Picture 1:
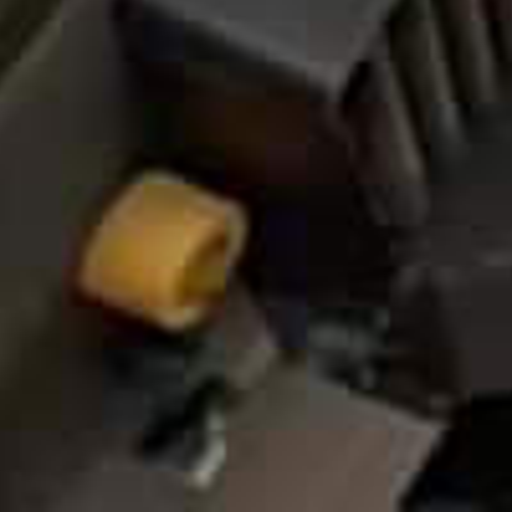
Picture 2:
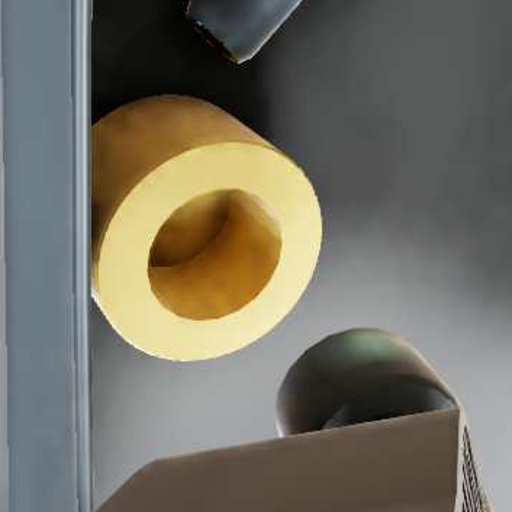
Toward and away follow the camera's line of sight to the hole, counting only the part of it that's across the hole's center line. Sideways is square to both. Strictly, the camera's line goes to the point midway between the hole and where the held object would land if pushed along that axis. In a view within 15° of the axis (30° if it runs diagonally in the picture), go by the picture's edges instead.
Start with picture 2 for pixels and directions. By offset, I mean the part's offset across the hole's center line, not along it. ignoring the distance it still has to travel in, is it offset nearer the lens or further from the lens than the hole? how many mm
further from the lens, 8.4 mm
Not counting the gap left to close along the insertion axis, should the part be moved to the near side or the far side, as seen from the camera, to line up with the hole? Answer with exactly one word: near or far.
near
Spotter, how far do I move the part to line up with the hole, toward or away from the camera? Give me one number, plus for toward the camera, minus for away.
+8.4 mm
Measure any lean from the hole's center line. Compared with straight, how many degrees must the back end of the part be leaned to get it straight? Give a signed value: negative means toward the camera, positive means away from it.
+14°
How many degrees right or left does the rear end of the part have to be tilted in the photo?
6° right.
